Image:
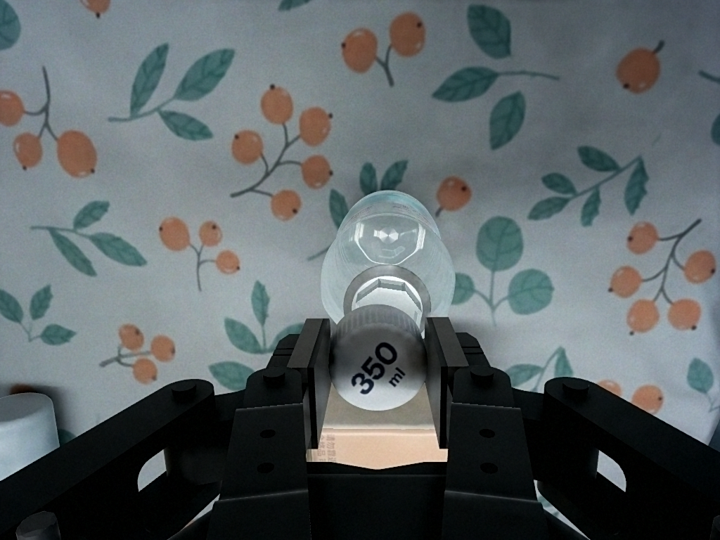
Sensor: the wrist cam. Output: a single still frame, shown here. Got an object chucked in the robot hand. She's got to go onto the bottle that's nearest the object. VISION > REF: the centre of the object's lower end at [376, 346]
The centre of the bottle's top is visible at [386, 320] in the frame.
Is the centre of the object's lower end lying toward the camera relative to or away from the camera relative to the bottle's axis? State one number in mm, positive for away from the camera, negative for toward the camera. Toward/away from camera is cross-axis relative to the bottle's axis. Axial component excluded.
+4.0
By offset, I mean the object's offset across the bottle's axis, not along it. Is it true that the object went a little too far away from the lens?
Yes
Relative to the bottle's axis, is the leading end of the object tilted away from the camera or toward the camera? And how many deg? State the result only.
Toward, 4°
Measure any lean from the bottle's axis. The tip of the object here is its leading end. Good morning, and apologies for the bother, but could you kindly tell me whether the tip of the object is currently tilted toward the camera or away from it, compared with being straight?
Toward
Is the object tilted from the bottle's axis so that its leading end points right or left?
Left
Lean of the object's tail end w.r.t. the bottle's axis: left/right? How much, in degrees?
Right, 5°
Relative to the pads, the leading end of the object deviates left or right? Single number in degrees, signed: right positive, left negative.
-3
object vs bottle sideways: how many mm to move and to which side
3.1 mm, right
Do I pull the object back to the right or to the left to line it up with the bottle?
right
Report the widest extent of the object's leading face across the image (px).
93 px
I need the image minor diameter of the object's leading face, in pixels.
83 px
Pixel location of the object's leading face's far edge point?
[374, 387]
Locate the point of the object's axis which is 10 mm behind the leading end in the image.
[378, 362]
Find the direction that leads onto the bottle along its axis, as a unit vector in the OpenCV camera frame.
[0.06, -0.25, 0.97]
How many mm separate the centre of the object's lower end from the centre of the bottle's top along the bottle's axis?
13.1 mm
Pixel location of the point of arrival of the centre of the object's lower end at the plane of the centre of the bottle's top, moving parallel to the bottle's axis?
[377, 331]
